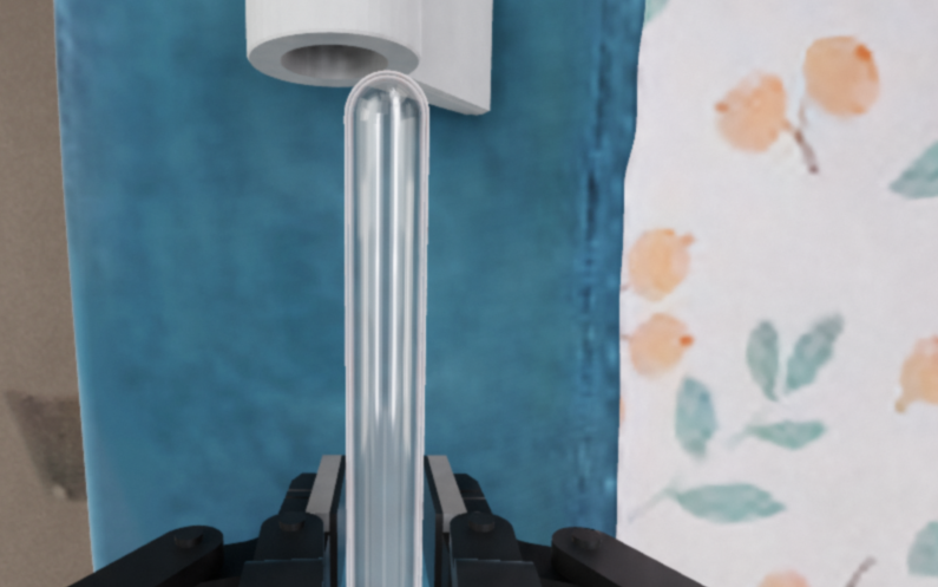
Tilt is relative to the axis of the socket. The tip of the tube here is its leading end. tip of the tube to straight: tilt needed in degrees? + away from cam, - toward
+2°

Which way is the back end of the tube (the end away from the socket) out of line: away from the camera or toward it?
Away from the camera

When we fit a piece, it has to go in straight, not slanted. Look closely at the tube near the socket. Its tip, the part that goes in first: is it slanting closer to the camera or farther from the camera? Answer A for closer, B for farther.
A

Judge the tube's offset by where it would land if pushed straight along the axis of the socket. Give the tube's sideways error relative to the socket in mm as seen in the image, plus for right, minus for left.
+11.9 mm

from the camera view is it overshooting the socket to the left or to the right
to the right
